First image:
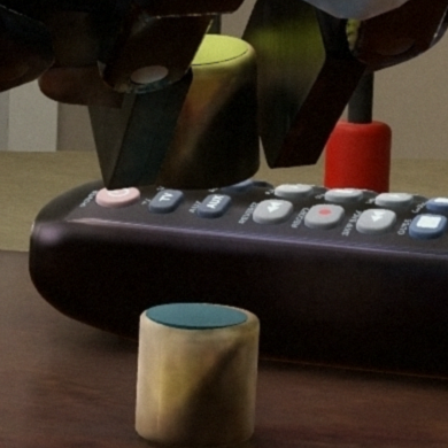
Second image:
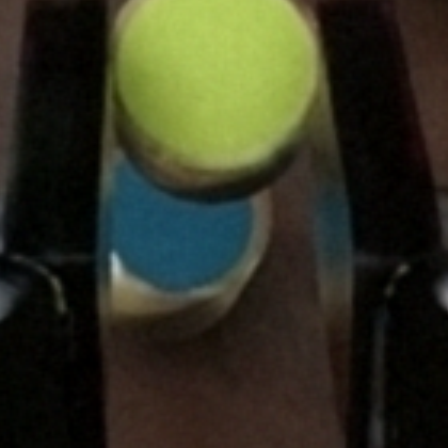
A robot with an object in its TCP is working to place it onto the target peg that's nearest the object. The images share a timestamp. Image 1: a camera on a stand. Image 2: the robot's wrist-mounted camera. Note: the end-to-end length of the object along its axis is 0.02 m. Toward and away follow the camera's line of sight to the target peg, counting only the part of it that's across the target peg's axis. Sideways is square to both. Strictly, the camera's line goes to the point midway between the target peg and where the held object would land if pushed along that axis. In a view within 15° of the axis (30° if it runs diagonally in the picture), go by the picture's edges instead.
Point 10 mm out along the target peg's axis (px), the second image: (199, 173)
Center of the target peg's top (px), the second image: (184, 205)
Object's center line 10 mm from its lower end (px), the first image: (196, 108)

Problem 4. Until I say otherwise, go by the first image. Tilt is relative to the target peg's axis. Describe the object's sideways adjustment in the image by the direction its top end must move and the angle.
Right, 5°

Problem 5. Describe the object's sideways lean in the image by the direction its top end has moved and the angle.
Left, 5°

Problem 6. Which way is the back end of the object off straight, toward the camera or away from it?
Toward the camera, by 11°.

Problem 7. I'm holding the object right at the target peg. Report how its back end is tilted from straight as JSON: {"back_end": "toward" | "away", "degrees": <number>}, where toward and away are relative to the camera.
{"back_end": "toward", "degrees": 11}
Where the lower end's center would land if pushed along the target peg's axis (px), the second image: (178, 183)
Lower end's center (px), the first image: (199, 171)
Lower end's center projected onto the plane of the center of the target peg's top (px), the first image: (192, 309)
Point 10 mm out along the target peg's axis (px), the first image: (203, 248)
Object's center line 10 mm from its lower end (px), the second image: (213, 84)
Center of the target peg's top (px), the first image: (200, 313)

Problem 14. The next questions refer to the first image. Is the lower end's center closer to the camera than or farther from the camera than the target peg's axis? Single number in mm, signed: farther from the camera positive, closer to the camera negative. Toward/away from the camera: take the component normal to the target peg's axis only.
2.2

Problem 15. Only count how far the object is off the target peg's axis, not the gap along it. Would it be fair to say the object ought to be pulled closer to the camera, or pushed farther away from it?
pulled
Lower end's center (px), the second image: (211, 107)

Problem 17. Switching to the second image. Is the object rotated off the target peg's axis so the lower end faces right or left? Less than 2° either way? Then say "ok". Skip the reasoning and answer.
Right

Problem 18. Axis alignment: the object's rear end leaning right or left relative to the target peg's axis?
Left
